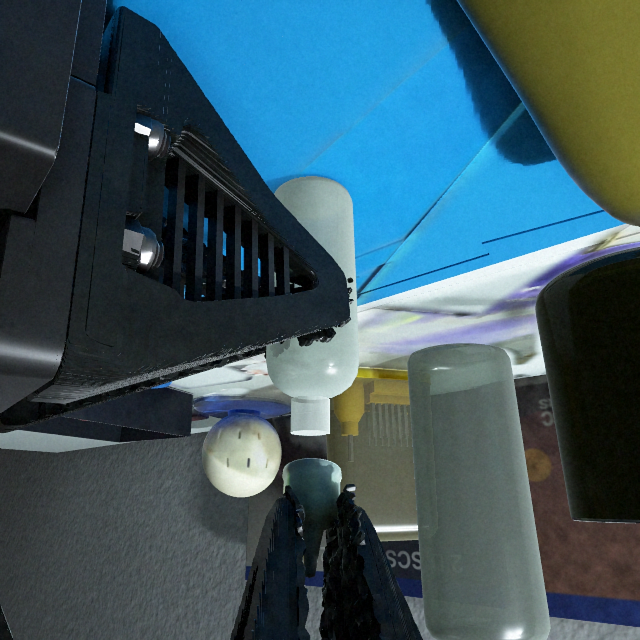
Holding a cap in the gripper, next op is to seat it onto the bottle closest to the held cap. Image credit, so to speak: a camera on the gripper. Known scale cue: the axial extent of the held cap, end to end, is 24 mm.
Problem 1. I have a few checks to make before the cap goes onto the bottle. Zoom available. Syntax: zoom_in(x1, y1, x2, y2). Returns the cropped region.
zoom_in(220, 390, 430, 600)
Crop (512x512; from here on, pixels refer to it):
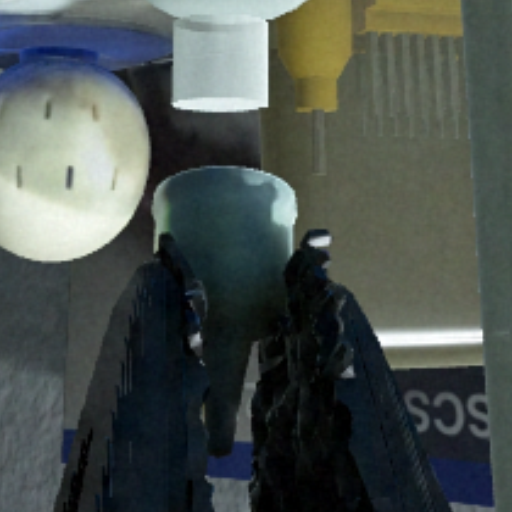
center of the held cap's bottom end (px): [224, 199]
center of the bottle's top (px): [220, 105]
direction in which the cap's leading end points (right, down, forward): [0.01, -0.73, 0.68]
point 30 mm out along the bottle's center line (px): [220, 402]
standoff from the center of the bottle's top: 10.6 mm
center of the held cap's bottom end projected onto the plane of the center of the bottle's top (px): [224, 95]
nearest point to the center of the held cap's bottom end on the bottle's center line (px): [220, 204]

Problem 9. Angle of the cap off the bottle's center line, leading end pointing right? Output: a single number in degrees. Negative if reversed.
1

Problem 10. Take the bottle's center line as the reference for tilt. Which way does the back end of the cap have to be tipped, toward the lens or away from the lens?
Away from the lens

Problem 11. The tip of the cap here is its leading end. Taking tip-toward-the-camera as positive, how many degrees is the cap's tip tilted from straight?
-22 degrees

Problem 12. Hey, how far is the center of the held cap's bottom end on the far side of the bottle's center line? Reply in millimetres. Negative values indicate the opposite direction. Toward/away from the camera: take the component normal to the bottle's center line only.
-7.1

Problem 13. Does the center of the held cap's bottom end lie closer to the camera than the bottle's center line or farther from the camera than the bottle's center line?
closer
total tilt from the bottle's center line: 22 deg
